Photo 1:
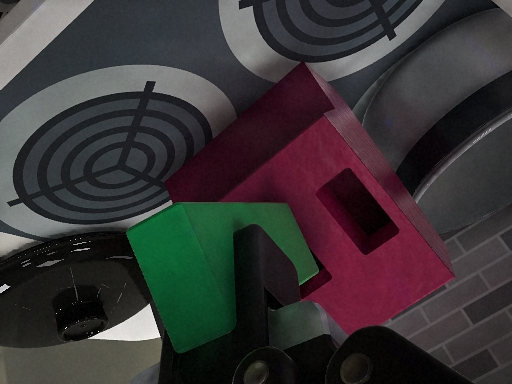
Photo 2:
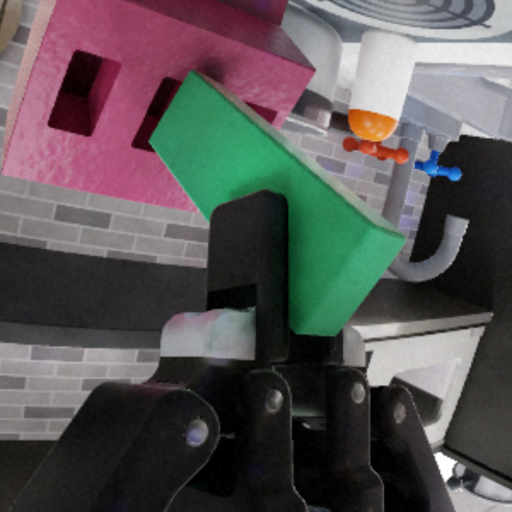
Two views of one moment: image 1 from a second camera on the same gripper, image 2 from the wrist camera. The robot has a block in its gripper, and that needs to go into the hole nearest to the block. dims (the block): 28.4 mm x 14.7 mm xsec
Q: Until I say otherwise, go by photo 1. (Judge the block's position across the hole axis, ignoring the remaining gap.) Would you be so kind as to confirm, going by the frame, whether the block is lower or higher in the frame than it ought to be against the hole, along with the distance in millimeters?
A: Higher, 6.7 mm
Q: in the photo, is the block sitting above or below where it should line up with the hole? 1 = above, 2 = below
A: 1
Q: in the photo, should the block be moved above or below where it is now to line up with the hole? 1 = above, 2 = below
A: 2
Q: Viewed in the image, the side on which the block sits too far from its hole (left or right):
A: Left
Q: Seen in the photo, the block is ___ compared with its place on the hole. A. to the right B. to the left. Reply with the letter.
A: B
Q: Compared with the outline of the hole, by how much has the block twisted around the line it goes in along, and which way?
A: Clockwise, 11°.
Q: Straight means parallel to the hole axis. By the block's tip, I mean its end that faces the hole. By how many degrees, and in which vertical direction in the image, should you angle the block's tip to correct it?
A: 13° up
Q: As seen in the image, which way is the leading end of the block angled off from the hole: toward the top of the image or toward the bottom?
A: bottom
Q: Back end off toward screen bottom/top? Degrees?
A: Toward screen top, 13°
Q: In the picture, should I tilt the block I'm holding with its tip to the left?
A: Yes
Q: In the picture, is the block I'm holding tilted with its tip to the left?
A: No
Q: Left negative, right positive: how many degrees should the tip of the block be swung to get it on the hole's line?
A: -3°
